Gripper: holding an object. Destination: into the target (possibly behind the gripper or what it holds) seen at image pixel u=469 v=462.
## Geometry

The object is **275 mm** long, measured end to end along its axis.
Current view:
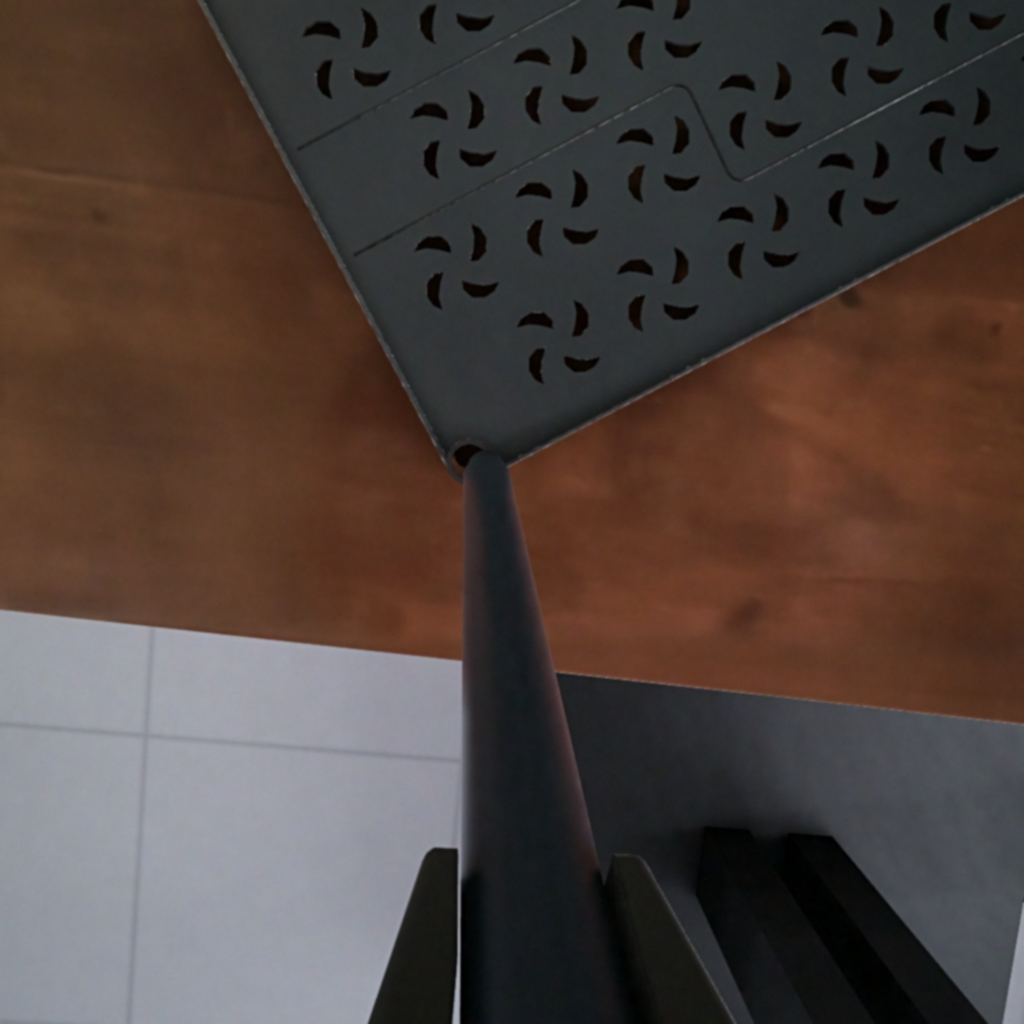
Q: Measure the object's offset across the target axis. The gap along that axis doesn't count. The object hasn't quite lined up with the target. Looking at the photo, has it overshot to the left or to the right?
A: It has overshot to the right.
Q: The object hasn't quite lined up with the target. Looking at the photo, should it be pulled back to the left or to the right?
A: It should be pulled back to the left.
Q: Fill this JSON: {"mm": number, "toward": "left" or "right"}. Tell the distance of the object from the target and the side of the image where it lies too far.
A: {"mm": 6, "toward": "right"}
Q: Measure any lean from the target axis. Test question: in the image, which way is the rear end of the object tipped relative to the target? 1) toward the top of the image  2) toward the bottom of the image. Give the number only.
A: 2
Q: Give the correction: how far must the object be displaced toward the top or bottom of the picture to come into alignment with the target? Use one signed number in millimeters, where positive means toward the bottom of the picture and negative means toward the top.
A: -2 mm
